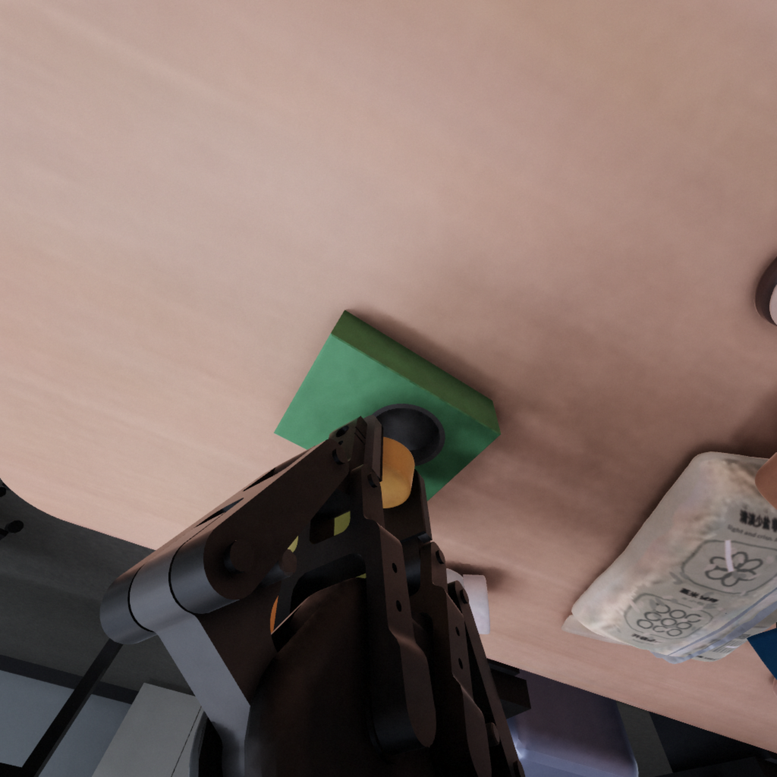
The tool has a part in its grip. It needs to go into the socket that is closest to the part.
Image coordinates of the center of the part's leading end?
(381, 459)
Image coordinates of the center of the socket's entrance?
(403, 437)
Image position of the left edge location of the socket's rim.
(368, 432)
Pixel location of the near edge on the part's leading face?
(384, 435)
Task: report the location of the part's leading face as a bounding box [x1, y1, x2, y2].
[349, 434, 415, 481]
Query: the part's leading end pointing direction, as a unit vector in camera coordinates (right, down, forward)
[0.17, -0.58, 0.80]
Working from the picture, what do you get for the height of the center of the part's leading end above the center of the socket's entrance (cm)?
1.6
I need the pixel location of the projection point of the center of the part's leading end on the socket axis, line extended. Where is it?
(401, 460)
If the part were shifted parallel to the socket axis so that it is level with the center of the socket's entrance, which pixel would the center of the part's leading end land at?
(385, 436)
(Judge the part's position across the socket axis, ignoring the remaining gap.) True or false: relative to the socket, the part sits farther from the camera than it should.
True
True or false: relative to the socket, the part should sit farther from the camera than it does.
False
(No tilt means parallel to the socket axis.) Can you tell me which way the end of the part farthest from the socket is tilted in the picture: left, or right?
Left
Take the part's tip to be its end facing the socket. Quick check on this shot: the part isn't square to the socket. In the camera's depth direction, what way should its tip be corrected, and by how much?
Away from the camera, 3.5°
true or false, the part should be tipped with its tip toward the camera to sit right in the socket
false
